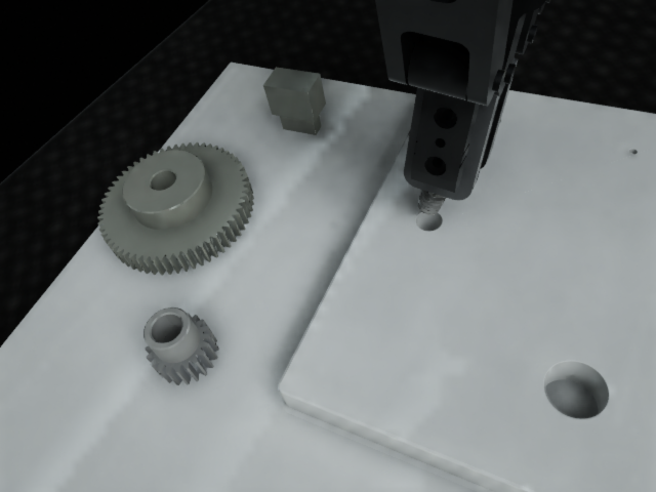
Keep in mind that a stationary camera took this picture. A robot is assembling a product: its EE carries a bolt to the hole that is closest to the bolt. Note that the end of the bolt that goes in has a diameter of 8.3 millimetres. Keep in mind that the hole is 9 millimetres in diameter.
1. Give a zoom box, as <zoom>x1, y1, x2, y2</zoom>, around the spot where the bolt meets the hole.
<zoom>380, 150, 490, 260</zoom>
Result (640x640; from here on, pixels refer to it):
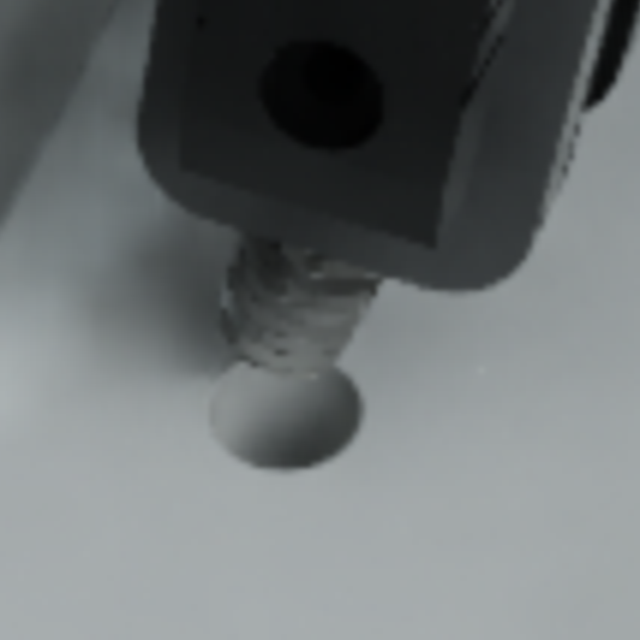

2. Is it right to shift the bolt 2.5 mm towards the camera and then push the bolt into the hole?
No. Swing the bolt's top 22° left and 7° towards the camera, pivoting on its leading end. Then make that move, and push it straight in.
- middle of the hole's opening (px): [284, 409]
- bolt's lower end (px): [275, 332]
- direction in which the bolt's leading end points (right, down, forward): [-0.24, 0.64, 0.73]
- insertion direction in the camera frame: [0.15, 0.58, 0.80]
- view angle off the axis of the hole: 38°
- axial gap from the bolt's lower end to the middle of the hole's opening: 4.4 mm
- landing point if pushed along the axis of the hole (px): [276, 377]
